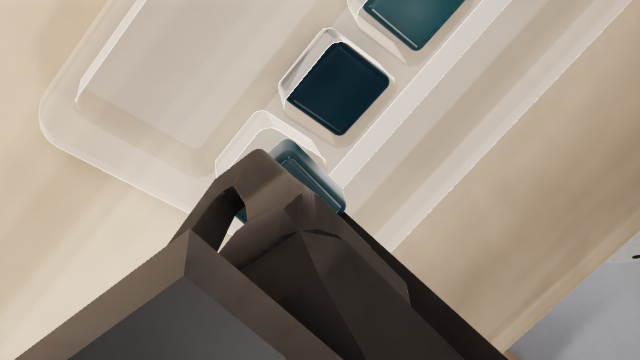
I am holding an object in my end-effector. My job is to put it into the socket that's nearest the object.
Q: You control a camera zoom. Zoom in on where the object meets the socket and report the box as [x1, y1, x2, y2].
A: [160, 50, 390, 280]
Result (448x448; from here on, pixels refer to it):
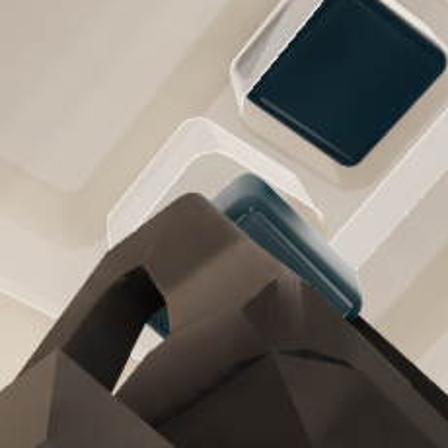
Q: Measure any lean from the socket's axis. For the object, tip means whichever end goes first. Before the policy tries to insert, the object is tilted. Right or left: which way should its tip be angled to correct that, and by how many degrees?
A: Left, 7.8 degrees
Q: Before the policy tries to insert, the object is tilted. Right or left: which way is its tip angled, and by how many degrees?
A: Right, 7.8 degrees
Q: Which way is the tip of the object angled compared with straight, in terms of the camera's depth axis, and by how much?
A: Away from the camera, 8.9°
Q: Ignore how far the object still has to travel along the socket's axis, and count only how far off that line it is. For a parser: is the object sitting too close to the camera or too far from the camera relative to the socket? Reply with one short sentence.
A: It is too close to the camera.
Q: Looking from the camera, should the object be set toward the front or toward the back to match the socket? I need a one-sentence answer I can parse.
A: It should be set toward the back.
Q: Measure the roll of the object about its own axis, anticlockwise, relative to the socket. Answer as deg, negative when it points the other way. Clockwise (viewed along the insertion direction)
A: -8.7
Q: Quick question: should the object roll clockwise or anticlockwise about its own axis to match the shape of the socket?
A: Anticlockwise
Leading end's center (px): [244, 270]
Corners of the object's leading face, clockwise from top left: [124, 268], [248, 160], [361, 271], [240, 371]
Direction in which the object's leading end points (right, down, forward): [-0.07, -0.45, 0.89]
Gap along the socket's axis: 16.2 mm
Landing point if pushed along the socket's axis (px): [219, 201]
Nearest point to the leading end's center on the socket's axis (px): [243, 318]
